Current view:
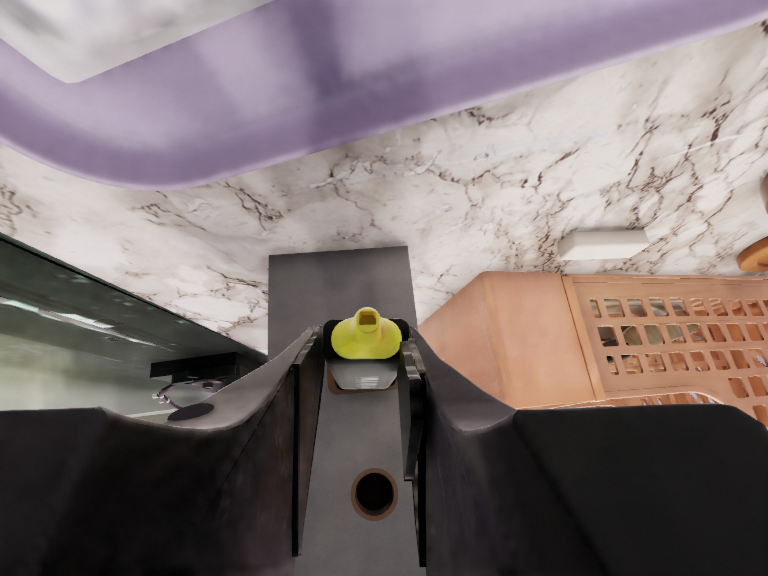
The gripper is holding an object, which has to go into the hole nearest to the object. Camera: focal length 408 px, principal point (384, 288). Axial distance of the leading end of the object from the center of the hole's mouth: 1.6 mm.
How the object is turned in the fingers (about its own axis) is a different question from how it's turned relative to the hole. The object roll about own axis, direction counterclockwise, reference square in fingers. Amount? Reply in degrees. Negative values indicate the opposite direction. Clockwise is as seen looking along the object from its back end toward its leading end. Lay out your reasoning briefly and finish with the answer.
Across its leading end, its midline runs from (339, 377) to (389, 376)
Square in the fingers, that would run from (339, 376) to (389, 376)
So it's rolled about 1° counterclockwise
So: 1

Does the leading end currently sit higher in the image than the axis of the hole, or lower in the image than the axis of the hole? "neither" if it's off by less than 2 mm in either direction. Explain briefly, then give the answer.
Leading end at (364, 376), hole at (365, 370)
Gap along the axis ≈ 1.6 mm
Pushed straight in, it lands at (364, 377)
Its miss has a component of 6.9 px down in the image
Scale that way ≈ 2.06 px/mm
Offset = 6.9 / 2.06 = 3.3 mm
So: Lower

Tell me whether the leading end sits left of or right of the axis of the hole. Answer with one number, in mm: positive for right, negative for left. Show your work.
Leading end at (364, 376), hole at (365, 370)
Gap along the axis ≈ 1.6 mm
Pushed straight in, it lands at (364, 377)
Its miss has a component of 0.5 px left
Scale that way ≈ 2.05 px/mm
Offset = 0.5 / 2.05 = 0.2 mm
So: -0.2

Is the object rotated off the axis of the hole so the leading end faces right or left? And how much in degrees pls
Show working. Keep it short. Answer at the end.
Leading end at (364, 376)
50 mm back along its center line: (365, 354)
If it were straight, that would be at (362, 355)
The difference has a component of 3.3 px right
At about 2.71 px/mm, that's 3.3 / 2.71 = 1.2 mm
Its back end leans asin(1.2 / 50) = 1° that way, so its leading end points left
So: 1° left

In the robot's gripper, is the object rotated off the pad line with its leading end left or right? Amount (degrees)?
4° left

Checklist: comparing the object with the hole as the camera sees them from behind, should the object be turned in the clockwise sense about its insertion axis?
No

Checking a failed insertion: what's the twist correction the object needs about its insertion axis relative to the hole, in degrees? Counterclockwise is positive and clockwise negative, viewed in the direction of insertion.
4°
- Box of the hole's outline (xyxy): [333, 350, 397, 390]
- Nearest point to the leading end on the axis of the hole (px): (365, 369)
